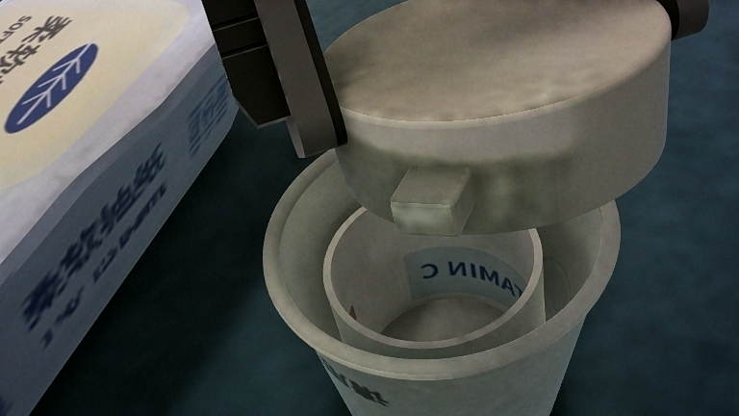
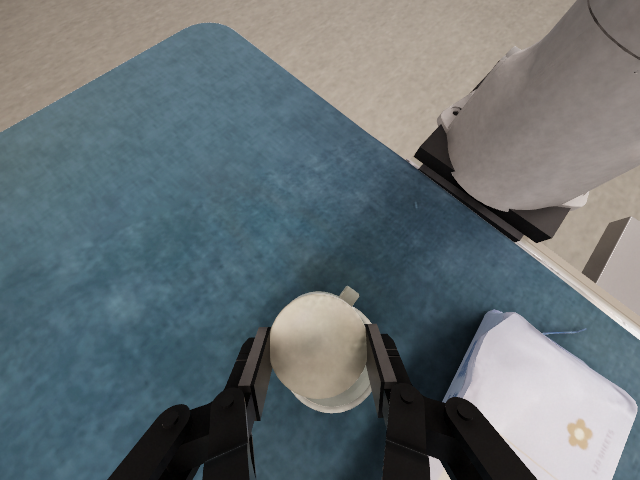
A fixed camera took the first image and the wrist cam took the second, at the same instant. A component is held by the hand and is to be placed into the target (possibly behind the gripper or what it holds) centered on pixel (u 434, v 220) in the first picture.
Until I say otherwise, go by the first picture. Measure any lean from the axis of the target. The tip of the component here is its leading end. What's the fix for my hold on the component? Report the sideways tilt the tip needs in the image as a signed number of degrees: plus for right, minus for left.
-1.9°
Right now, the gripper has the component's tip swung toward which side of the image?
Right
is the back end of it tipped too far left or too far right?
left
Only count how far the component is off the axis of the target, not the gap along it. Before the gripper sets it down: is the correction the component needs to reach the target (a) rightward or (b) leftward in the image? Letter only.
b
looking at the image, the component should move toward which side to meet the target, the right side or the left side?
the left side
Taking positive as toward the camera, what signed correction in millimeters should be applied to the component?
-12 mm
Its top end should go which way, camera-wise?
Toward the camera.
